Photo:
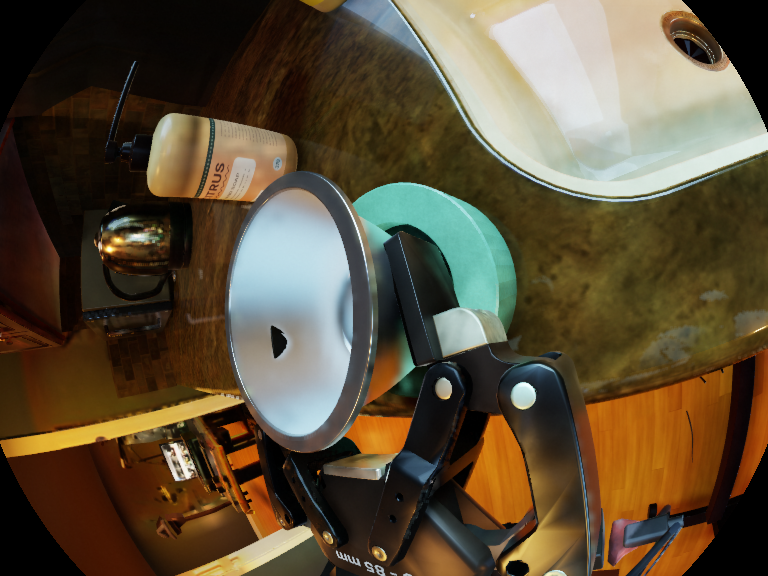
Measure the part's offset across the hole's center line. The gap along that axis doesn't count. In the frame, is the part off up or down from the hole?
down
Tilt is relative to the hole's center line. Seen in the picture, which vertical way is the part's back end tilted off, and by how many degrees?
Up, 8°
